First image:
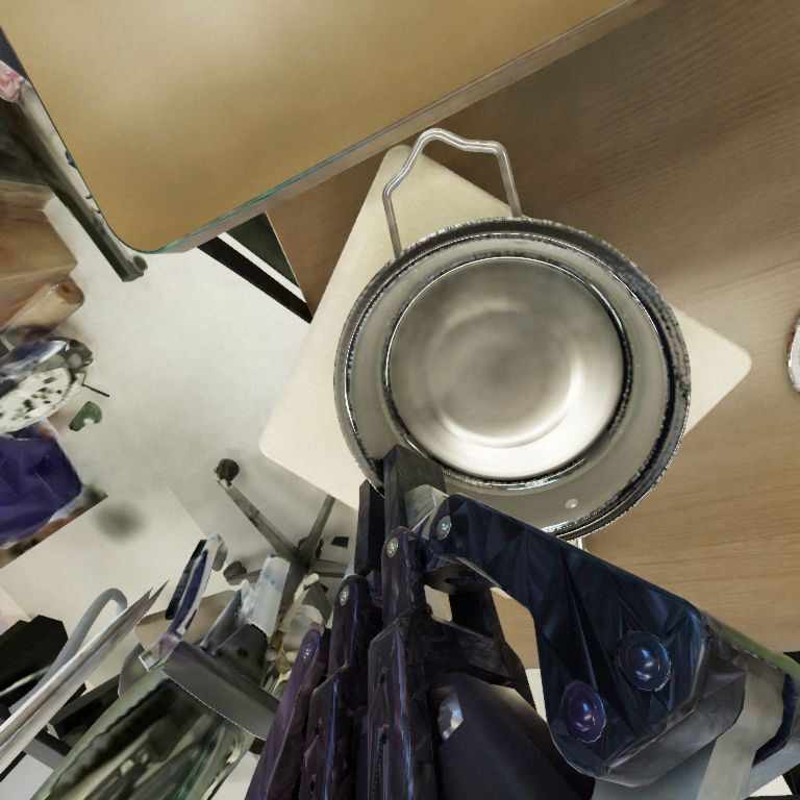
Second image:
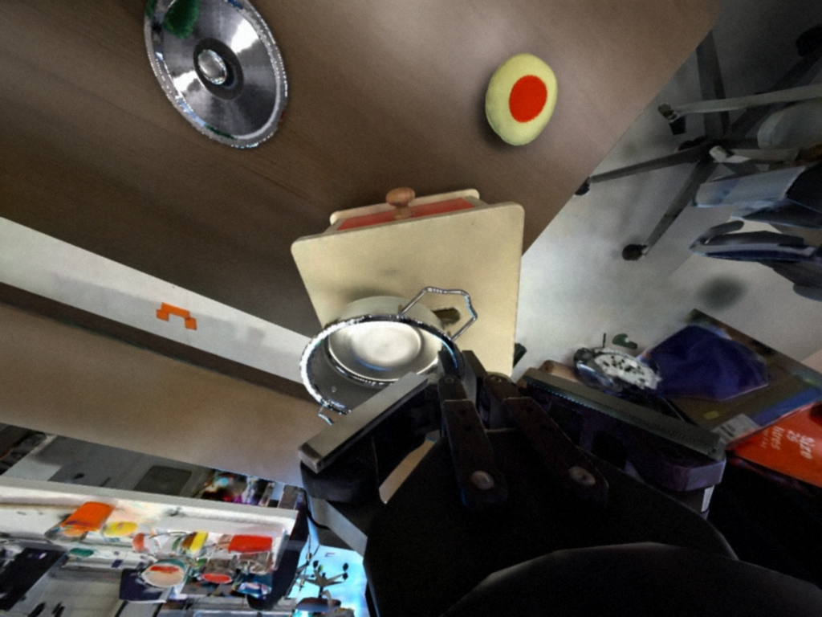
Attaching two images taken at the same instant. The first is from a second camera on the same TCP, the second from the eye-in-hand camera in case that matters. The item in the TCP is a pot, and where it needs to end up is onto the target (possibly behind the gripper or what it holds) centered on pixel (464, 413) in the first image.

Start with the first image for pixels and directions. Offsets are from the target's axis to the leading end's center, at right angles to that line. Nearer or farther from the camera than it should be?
nearer
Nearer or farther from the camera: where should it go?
farther
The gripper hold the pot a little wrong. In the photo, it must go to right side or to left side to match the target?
Left side
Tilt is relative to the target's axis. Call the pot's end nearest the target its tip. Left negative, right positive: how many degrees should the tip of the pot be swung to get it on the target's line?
-4°
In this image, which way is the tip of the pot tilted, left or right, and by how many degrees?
Right, 4 degrees
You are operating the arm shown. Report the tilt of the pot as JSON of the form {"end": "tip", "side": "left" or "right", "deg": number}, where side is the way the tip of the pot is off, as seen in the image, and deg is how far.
{"end": "tip", "side": "right", "deg": 4}
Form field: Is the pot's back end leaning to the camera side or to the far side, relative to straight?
The back end leans 3° to the camera side.
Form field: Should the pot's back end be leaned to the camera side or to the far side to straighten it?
The back end should be leaned 3° to the far side.
